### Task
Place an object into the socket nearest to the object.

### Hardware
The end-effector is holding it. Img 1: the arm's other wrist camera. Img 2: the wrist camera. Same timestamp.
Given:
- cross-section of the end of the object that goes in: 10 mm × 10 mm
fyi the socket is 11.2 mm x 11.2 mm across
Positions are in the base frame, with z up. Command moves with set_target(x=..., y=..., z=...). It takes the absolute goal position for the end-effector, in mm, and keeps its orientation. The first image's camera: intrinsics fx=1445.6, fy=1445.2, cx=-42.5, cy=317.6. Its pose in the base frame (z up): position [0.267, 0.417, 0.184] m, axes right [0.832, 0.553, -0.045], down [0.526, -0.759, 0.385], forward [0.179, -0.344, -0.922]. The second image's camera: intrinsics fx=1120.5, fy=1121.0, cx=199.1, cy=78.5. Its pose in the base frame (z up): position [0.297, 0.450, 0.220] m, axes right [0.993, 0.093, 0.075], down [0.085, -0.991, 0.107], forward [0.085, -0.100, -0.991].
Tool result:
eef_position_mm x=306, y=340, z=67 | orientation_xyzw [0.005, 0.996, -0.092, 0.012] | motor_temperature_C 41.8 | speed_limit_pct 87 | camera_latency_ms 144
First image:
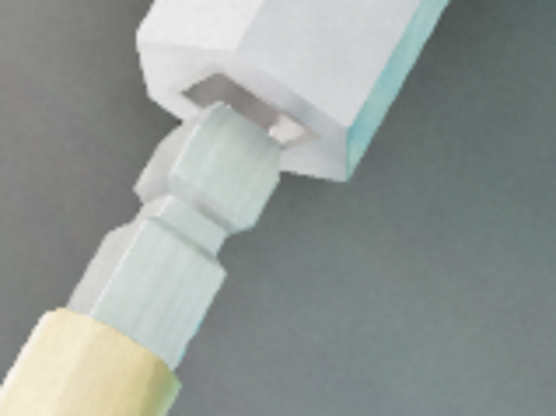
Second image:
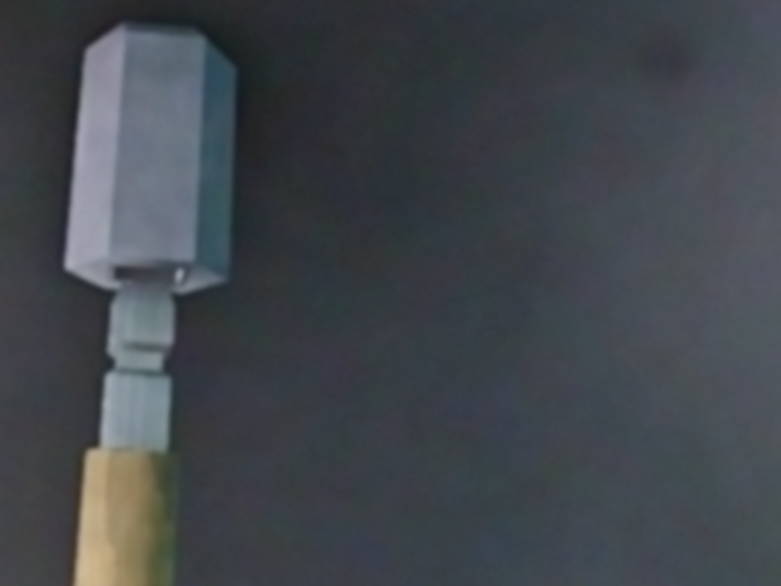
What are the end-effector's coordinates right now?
x=306, y=340, z=67

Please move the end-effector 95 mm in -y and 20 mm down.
set_target(x=306, y=245, z=47)
